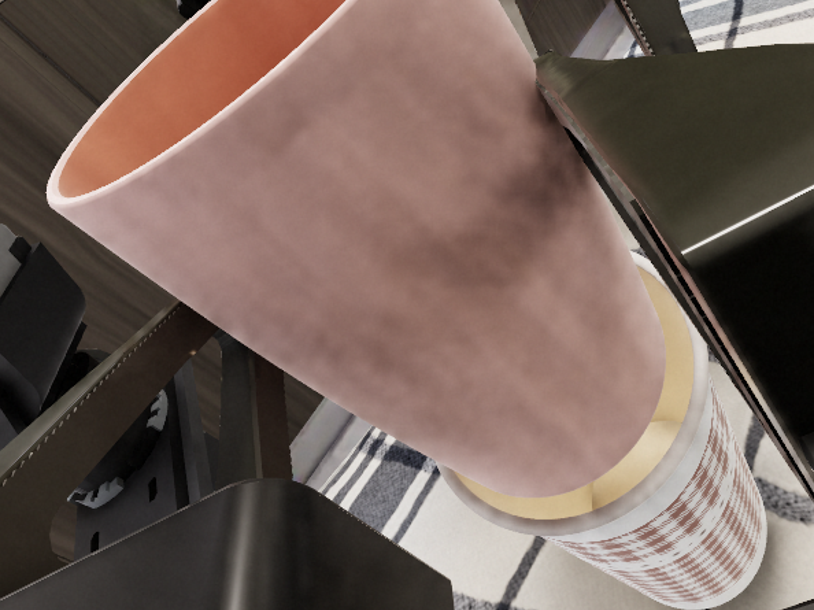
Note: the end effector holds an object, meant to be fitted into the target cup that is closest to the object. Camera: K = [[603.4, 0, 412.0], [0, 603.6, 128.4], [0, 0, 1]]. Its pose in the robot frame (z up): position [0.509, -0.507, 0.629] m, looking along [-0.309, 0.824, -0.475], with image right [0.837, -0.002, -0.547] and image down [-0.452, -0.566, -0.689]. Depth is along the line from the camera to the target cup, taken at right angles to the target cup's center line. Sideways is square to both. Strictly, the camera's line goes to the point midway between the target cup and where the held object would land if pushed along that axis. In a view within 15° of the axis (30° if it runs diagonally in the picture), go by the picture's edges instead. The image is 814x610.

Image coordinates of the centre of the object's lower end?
(543, 366)
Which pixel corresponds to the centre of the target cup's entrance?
(547, 362)
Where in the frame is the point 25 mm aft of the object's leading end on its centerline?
(491, 308)
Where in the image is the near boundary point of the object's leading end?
(626, 461)
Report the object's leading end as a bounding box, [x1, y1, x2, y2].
[440, 263, 668, 500]
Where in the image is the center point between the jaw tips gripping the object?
(389, 186)
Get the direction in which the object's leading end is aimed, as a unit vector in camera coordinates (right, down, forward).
[0.56, 0.69, 0.47]
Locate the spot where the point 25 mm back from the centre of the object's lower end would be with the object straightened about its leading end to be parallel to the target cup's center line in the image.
(492, 308)
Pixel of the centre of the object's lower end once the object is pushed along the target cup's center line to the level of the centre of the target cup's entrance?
(550, 373)
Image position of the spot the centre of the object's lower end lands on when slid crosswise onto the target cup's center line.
(540, 354)
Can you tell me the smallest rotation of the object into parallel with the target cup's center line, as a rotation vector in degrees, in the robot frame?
[0, 1, 0]
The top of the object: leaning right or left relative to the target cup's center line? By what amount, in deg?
0 degrees
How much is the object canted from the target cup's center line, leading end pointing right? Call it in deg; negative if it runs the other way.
0
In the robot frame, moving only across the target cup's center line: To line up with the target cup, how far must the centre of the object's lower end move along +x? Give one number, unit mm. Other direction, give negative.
0
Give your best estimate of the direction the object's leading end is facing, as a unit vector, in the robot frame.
[0.01, 0.00, -1.00]
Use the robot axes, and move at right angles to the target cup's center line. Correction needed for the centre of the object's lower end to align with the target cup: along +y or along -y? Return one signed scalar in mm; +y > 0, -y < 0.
+3
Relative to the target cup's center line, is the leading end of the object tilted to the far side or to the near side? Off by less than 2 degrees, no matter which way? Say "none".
none
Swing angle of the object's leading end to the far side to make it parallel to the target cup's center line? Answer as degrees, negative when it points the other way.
0
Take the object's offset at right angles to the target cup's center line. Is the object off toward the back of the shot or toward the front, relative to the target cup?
Toward the front
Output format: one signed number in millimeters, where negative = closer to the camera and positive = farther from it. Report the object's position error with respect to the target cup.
-3
